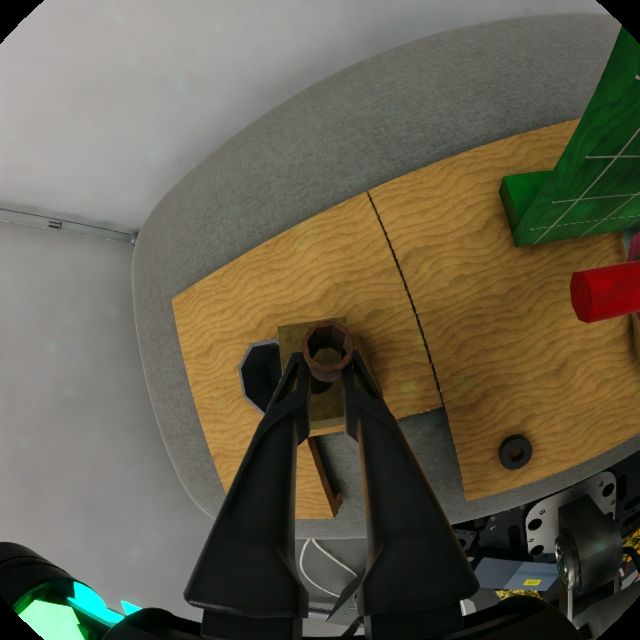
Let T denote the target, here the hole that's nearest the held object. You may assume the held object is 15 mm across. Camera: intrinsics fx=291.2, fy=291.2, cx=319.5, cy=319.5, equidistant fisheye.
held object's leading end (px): [327, 362]
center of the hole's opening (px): [315, 376]
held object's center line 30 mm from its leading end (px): [328, 345]
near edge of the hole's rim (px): [316, 393]
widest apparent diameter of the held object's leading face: 39 px
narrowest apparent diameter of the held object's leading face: 38 px
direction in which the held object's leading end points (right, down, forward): [0.02, 0.31, 0.95]
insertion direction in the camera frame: [0.01, 0.50, 0.87]
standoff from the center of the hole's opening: 21.1 mm
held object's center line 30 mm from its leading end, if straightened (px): [328, 325]
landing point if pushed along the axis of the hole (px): [327, 379]
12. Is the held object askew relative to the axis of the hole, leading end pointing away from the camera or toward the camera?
away
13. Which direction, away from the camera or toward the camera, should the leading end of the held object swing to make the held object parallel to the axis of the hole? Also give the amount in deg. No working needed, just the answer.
toward, 12 degrees
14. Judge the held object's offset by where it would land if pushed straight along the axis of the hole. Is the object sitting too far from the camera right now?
No
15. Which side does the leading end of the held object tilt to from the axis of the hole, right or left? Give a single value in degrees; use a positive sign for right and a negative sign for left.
+1
